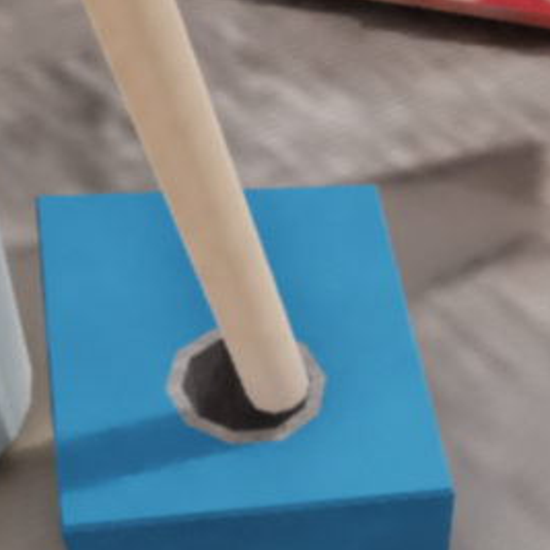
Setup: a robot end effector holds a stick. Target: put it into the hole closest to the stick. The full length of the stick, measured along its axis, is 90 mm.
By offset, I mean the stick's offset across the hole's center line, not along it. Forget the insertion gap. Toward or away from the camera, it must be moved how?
Away from the camera

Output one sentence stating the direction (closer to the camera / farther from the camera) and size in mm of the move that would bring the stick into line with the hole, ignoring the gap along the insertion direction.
Move it 2.8 mm farther from the camera.

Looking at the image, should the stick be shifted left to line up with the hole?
Yes

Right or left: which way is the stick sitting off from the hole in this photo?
right

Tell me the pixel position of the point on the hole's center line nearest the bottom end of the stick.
(245, 367)

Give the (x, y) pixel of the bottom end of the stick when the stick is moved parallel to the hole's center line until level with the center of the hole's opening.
(281, 408)

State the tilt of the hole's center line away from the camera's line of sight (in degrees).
43.7°

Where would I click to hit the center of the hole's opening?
(247, 382)

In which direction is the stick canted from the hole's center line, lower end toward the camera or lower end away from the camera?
toward

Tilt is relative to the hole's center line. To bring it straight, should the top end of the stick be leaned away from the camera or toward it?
Lean it 3.6 degrees toward the camera.

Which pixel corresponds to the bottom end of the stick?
(279, 392)
